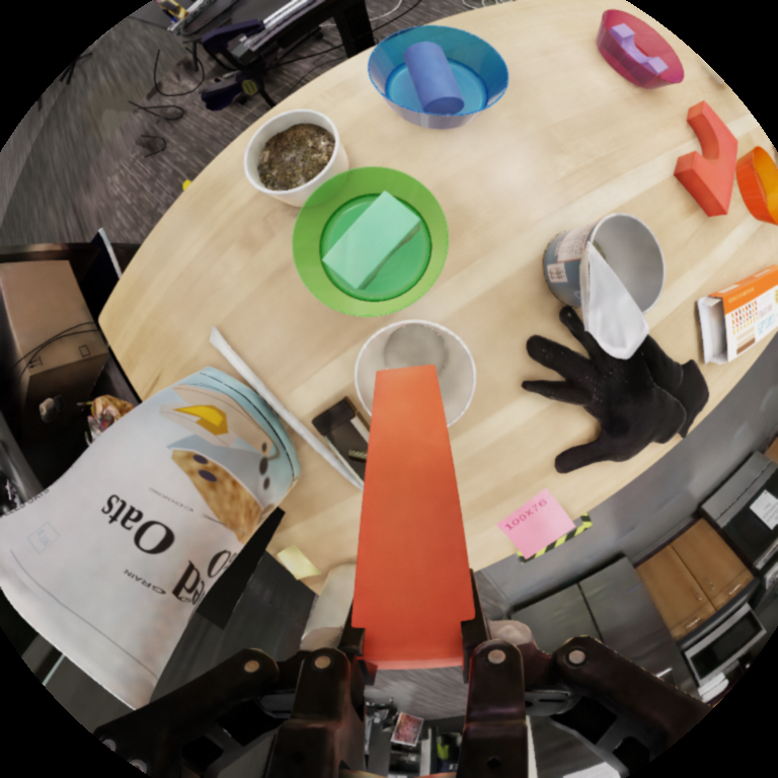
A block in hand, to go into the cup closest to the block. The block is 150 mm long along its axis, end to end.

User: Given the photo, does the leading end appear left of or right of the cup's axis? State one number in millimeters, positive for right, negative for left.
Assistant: -3.7
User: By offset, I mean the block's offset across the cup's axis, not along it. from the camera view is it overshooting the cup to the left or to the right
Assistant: to the left
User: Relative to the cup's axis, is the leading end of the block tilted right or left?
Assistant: Left
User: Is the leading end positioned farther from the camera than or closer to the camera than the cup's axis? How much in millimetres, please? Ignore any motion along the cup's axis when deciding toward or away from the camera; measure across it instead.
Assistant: 5.6 mm farther
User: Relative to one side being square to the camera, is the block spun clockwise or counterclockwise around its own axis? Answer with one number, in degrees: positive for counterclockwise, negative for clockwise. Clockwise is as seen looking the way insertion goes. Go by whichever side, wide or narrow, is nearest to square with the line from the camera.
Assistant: 4
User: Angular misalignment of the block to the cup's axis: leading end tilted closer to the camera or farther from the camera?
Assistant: Closer
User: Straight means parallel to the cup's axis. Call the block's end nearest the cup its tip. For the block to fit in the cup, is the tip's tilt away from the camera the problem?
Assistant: No
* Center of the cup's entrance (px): (415, 381)
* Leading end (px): (408, 392)
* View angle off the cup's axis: 16°
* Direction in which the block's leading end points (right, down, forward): [0.02, -0.56, 0.83]
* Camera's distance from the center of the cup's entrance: 20.0 cm
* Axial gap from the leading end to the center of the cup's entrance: 5.8 mm
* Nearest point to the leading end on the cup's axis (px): (415, 383)
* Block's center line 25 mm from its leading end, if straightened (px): (407, 406)
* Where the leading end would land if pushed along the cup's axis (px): (408, 389)
